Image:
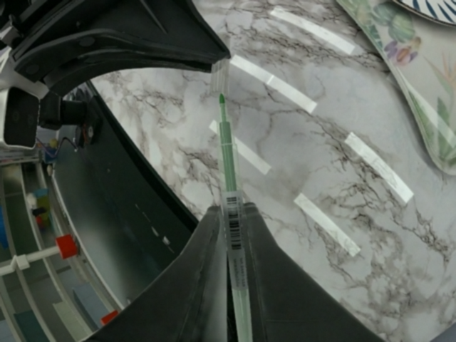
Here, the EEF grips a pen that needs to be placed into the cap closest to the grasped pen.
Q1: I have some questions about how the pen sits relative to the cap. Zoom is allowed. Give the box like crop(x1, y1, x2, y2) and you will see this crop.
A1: crop(180, 50, 280, 150)
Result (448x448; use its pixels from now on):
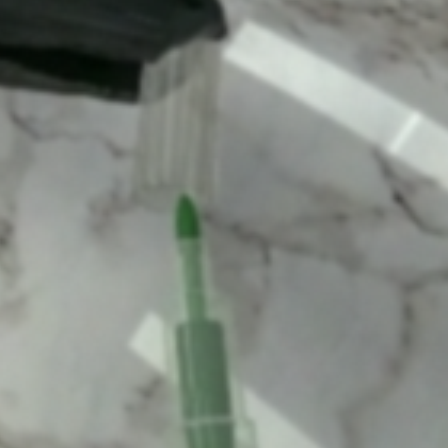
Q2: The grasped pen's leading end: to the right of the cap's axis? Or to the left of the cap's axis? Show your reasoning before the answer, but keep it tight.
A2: Leading end at (184, 193), cap at (171, 199)
Gap along the axis ≈ 2.4 mm
Pushed straight in, it lands at (185, 174)
Its miss has a component of 12.0 px to the right
Scale that way ≈ 8.58 px/mm
Offset = 12.0 / 8.58 = 1.4 mm
So: Right
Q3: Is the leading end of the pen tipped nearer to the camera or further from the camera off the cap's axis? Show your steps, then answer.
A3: If it were straight, the pen would be seen about 69° from end-on
It's seen about 65° from end-on
Its rear end leans 69 - 65 = 4° nearer to the camera, so its leading end points further from the camera
So: Further
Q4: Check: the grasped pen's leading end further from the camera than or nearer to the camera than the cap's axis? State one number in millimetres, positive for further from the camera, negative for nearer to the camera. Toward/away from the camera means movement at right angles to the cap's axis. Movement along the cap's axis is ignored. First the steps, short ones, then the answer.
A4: Leading end at (184, 193), cap at (171, 199)
Gap along the axis ≈ 2.4 mm
Pushed straight in, it lands at (185, 174)
Its miss has a component of 26.4 px nearer to the camera
Scale that way ≈ 2.98 px/mm
Offset = 26.4 / 2.98 = 8.9 mm
So: -8.9
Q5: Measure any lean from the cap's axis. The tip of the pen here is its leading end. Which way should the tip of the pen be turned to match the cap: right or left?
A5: Right
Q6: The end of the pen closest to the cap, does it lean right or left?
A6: It leans left.
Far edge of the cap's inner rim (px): (171, 211)
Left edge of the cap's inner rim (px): (136, 198)
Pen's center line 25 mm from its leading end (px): (207, 407)
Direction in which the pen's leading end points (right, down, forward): [-0.10, -0.99, 0.05]
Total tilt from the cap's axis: 10 degrees
